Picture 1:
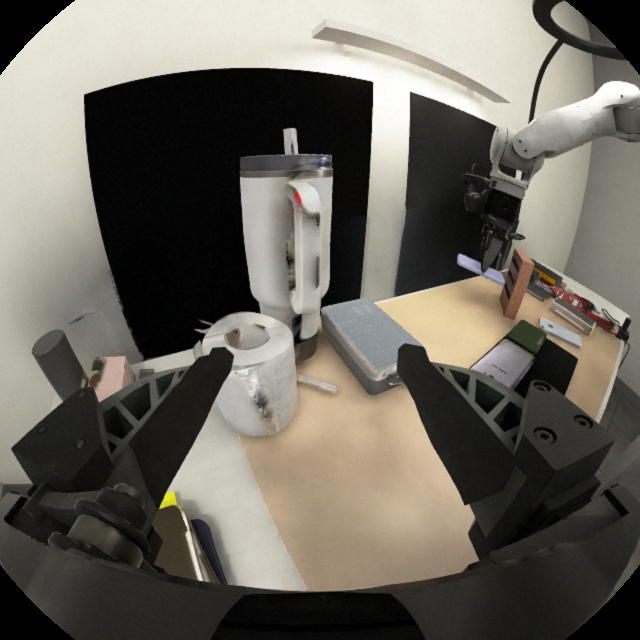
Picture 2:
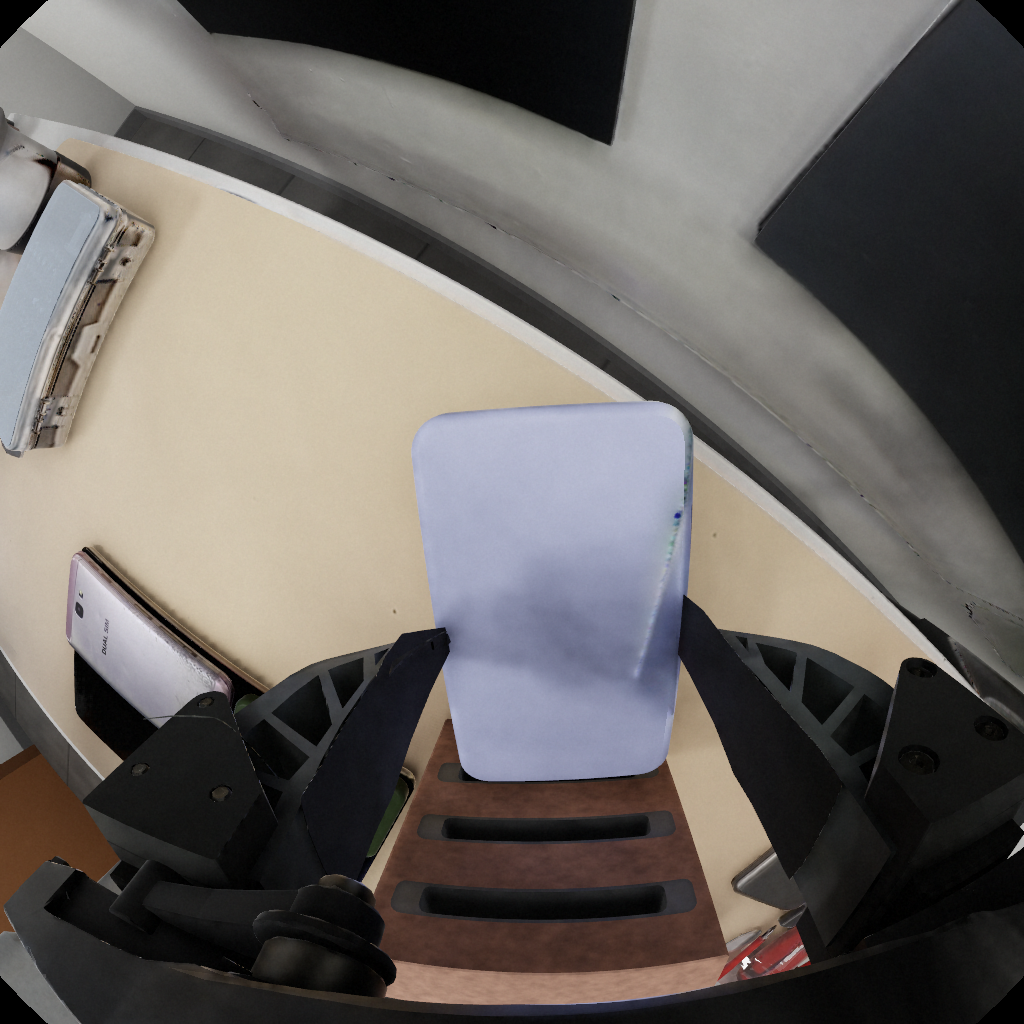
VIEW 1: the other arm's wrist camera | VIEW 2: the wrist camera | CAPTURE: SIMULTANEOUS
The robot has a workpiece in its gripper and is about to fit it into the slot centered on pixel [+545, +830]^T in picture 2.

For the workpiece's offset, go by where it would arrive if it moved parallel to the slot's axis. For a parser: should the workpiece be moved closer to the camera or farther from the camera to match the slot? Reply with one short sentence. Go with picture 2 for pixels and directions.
It should be moved closer to the camera.

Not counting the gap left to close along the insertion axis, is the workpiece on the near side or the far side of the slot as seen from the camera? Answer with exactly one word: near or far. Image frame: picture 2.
far

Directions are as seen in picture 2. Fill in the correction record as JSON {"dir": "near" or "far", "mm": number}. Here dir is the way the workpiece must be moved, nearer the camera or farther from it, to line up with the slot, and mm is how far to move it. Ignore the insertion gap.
{"dir": "near", "mm": 12.5}

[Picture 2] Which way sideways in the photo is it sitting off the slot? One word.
right

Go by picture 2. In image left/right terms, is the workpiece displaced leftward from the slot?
No

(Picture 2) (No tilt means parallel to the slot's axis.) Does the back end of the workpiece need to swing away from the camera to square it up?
Yes
